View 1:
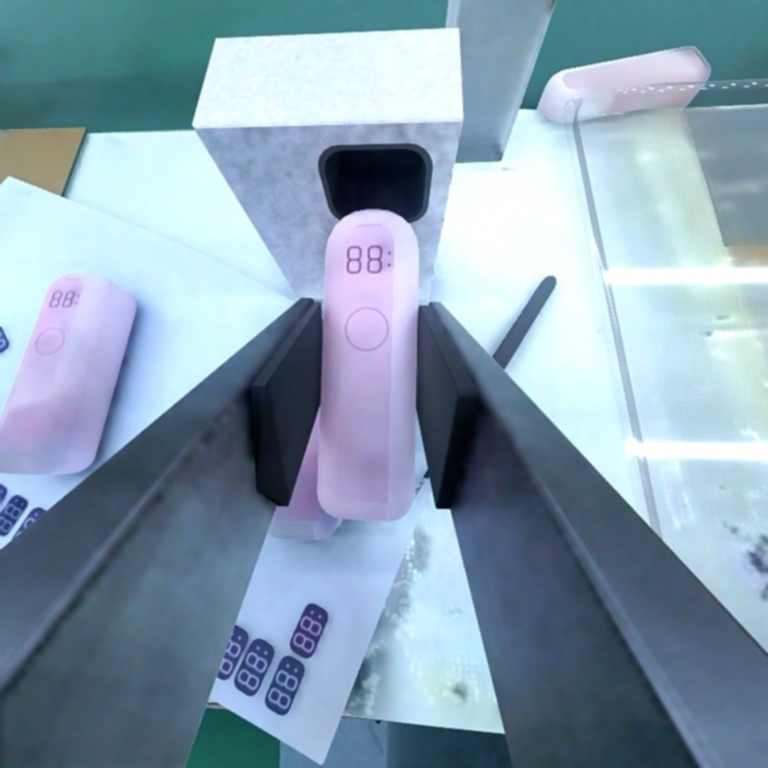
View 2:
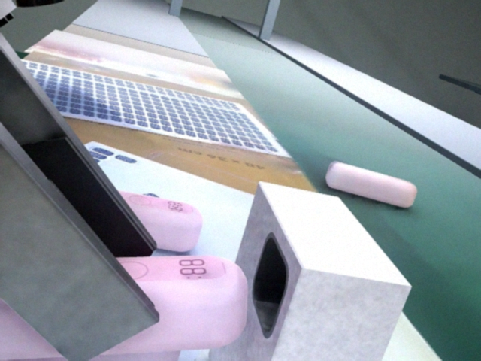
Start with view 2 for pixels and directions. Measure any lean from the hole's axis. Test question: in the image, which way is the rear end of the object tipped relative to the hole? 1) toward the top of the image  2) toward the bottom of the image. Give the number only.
2
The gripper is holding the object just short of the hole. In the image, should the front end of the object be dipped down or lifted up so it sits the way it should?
down
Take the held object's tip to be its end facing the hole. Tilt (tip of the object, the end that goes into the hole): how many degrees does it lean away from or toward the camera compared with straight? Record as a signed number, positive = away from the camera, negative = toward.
-6°
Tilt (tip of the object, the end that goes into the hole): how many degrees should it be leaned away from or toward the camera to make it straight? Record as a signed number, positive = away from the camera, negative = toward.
6°
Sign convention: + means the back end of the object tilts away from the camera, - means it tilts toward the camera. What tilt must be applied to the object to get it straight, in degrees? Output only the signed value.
-6
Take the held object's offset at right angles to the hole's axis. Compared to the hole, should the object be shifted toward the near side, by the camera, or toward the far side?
Toward the near side, 4 mm.
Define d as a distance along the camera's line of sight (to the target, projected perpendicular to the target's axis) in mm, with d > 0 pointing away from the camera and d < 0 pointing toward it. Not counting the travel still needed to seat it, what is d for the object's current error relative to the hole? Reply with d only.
4
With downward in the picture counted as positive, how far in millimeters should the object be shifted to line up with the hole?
-6 mm
